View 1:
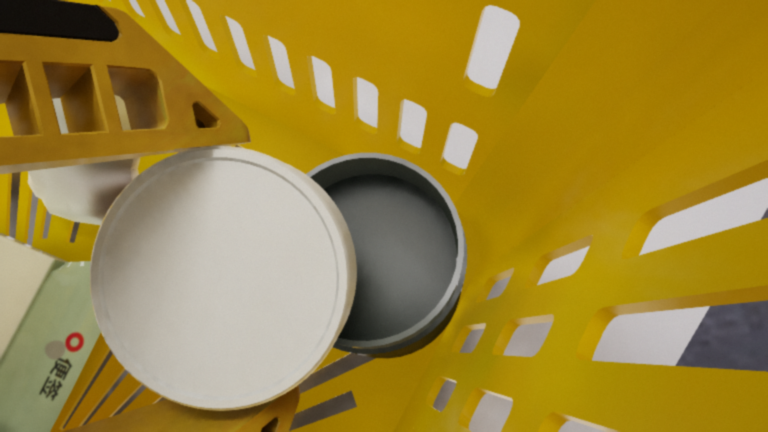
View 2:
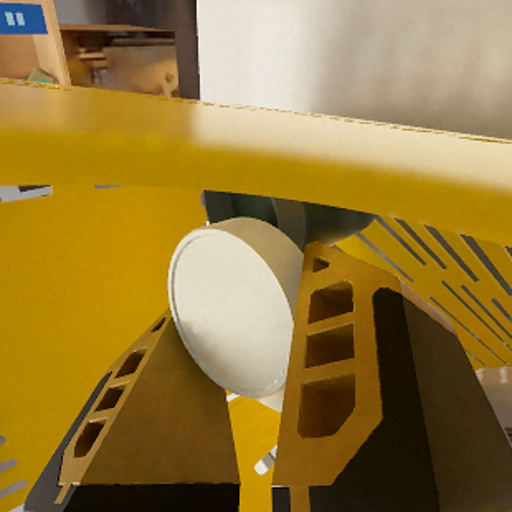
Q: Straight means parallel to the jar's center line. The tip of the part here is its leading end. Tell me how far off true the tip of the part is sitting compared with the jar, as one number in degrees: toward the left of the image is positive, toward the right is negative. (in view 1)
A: 3°
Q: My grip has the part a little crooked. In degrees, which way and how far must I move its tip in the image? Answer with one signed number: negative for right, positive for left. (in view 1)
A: -3°
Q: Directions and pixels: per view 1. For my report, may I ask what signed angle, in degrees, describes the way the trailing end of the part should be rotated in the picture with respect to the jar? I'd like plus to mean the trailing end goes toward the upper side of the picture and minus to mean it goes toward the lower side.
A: +15°
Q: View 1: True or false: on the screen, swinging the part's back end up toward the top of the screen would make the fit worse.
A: False
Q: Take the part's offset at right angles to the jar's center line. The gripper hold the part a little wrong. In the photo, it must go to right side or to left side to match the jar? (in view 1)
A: Right side
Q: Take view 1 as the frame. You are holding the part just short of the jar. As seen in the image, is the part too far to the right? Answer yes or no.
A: No
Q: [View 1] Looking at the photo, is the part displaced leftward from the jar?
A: Yes
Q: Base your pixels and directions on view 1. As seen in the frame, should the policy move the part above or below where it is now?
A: Above
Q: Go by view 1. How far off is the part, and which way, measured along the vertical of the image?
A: 7.6 mm toward the bottom
